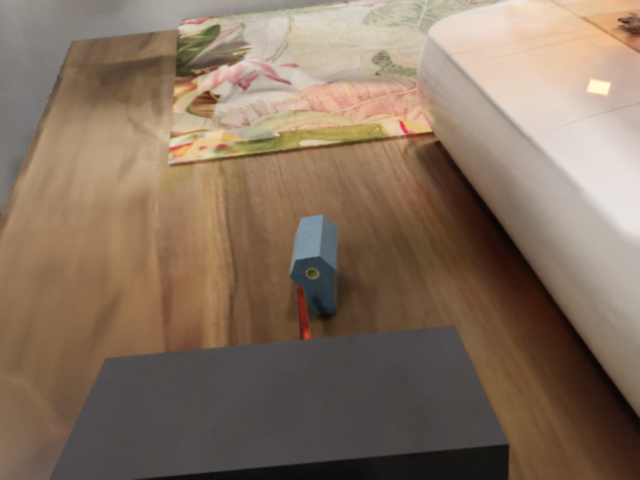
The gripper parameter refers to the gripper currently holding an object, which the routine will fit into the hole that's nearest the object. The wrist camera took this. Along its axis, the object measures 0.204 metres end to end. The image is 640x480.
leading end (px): (300, 288)
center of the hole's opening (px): (312, 273)
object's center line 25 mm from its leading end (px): (303, 328)
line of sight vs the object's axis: 42°
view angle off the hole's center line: 39°
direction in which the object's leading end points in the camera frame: [-0.08, -0.61, 0.79]
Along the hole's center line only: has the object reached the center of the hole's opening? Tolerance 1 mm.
no
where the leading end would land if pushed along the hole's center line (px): (301, 274)
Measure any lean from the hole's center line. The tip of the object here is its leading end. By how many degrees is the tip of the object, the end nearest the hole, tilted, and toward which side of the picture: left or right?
8° to the left
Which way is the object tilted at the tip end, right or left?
Left
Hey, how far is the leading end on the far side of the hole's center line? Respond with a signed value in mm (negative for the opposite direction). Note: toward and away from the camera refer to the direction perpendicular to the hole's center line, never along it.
1.1
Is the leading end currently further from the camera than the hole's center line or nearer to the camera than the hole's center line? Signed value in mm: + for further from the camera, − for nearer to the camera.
1.1
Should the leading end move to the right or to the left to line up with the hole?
right
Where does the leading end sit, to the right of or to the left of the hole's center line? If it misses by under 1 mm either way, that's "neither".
left
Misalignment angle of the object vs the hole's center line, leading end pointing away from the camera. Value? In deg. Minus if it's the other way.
-1
